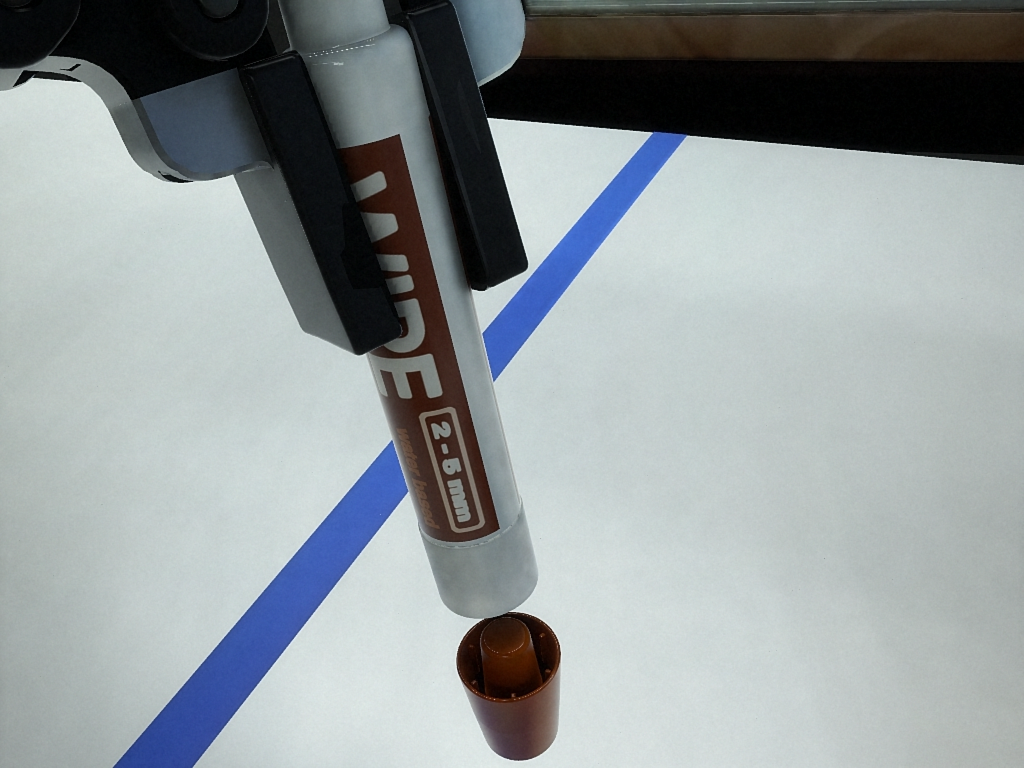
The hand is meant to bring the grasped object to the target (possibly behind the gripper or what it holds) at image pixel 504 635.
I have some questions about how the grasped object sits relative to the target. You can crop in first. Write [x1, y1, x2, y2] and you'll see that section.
[390, 420, 660, 690]
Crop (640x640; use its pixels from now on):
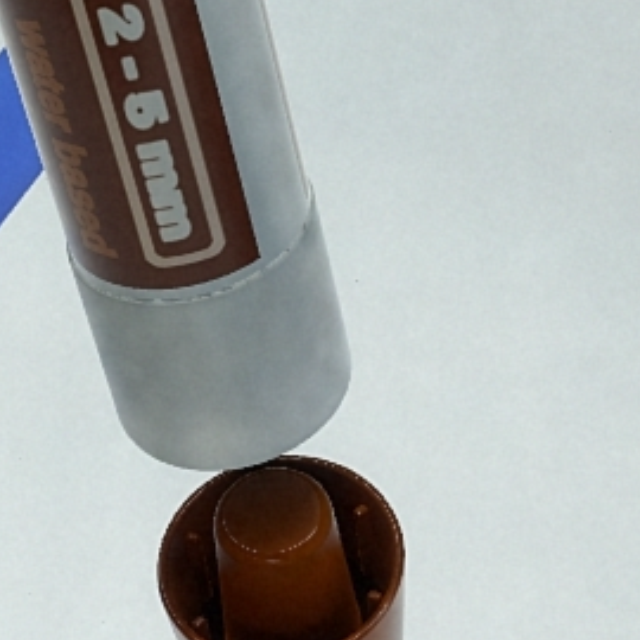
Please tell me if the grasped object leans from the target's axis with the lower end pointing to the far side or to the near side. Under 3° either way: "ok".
near side
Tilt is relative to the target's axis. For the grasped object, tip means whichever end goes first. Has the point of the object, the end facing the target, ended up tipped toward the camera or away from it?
Toward the camera
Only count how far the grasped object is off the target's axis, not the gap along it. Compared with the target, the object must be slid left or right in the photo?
Right
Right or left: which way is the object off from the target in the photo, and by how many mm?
Left, 0.9 mm
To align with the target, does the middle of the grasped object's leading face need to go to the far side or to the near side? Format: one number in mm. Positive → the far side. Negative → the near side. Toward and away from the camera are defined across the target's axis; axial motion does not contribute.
-7.5
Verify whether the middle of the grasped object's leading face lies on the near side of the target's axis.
no
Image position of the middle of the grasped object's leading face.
(234, 382)
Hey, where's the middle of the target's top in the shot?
(271, 511)
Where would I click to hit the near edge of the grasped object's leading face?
(249, 468)
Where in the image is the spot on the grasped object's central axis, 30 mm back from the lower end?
(146, 57)
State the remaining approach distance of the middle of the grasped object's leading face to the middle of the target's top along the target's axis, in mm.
5.9 mm
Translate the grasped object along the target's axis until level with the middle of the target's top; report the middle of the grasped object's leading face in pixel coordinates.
(244, 432)
